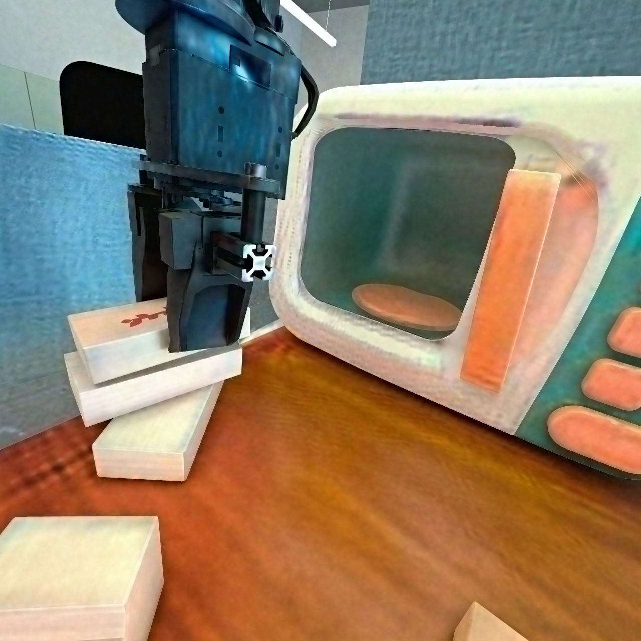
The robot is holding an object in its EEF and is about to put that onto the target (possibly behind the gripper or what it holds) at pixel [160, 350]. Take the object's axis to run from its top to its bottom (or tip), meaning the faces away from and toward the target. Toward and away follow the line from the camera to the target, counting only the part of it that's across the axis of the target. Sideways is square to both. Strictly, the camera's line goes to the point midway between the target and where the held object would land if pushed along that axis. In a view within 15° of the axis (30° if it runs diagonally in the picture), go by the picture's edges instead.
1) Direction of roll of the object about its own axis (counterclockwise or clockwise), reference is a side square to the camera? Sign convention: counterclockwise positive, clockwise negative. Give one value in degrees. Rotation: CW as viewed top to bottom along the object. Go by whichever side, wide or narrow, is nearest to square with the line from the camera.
+16
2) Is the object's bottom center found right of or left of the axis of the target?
Right
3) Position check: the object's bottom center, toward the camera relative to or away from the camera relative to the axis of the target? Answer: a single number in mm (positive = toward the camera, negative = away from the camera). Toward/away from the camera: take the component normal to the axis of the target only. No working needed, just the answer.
-1
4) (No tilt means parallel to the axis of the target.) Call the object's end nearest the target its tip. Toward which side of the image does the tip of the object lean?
Right
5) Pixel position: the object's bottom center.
(170, 341)
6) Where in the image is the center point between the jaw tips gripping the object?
(188, 330)
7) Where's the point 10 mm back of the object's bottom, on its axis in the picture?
(167, 320)
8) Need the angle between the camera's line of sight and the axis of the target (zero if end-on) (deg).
60
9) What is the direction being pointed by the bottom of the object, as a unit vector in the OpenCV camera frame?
[-0.09, 0.90, 0.43]
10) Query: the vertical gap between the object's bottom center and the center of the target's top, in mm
3
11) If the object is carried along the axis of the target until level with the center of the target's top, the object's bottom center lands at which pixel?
(170, 348)
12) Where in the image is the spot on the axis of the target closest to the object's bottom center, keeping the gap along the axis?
(160, 343)
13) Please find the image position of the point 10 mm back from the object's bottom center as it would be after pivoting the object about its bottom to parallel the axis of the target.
(169, 320)
